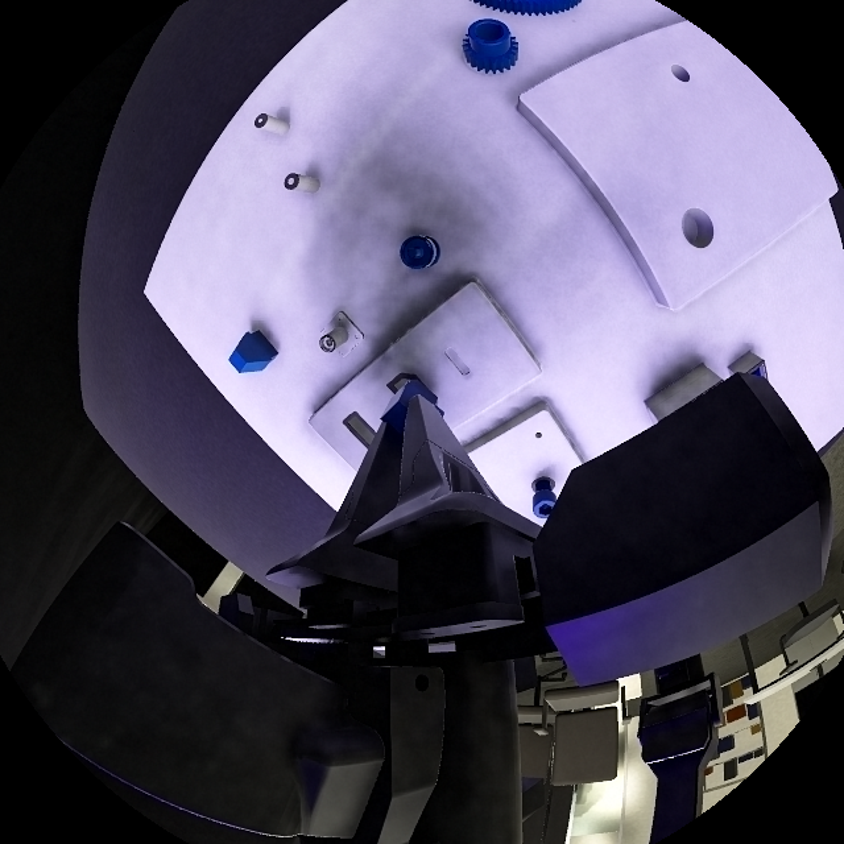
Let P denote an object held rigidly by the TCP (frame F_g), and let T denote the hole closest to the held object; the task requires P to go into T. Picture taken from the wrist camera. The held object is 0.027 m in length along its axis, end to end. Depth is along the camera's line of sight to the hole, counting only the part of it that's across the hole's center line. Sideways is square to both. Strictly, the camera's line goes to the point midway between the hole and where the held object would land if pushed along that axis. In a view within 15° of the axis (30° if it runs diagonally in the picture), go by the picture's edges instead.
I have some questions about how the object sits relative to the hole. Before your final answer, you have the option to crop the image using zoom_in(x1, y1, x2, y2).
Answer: zoom_in(350, 330, 490, 470)
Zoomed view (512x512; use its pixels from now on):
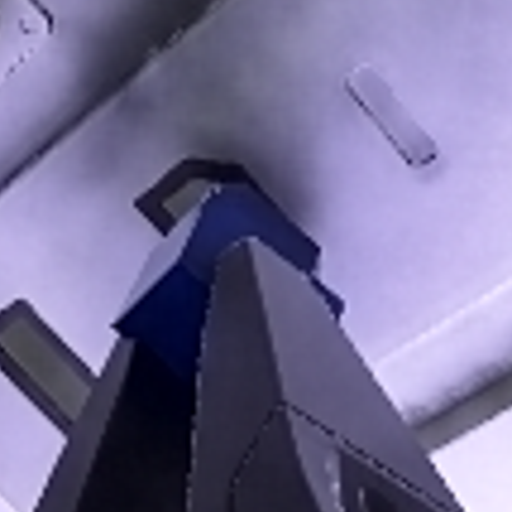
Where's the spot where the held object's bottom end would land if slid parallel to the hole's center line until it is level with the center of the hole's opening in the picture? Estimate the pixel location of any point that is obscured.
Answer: [268, 224]
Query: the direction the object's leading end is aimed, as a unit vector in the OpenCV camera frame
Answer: [0.19, -0.56, 0.81]
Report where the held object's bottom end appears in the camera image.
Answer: [263, 234]
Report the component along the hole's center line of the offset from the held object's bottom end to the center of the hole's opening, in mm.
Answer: 2.9 mm
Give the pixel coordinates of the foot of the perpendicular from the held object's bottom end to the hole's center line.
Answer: [225, 247]
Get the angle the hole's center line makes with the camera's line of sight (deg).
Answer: 29°
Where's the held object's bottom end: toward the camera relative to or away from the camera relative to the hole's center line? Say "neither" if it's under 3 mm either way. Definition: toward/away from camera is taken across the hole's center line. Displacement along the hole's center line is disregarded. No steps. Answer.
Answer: toward
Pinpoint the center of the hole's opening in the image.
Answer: [230, 237]
